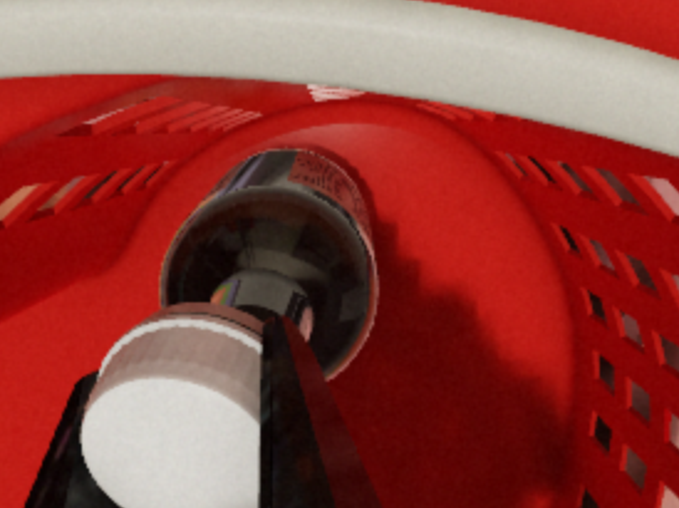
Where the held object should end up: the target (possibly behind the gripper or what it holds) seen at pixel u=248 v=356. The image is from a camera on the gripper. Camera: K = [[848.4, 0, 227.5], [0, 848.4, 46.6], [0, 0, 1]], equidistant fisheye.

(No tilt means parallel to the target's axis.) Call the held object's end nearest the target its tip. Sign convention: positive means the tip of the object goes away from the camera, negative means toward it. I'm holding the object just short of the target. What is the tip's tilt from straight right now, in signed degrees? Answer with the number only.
-12

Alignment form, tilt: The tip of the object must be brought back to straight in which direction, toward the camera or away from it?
The tip must be brought back 12° away from the camera.

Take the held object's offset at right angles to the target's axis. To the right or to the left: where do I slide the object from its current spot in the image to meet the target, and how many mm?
To the right, 3.5 mm

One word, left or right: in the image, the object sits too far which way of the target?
left

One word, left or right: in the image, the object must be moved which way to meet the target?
right

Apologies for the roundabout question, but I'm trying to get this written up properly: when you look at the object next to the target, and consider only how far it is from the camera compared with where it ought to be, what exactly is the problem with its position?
It's too close to the camera

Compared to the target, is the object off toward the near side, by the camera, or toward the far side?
Toward the near side, 1.2 mm.

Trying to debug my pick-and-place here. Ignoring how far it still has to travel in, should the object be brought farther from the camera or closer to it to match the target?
Farther
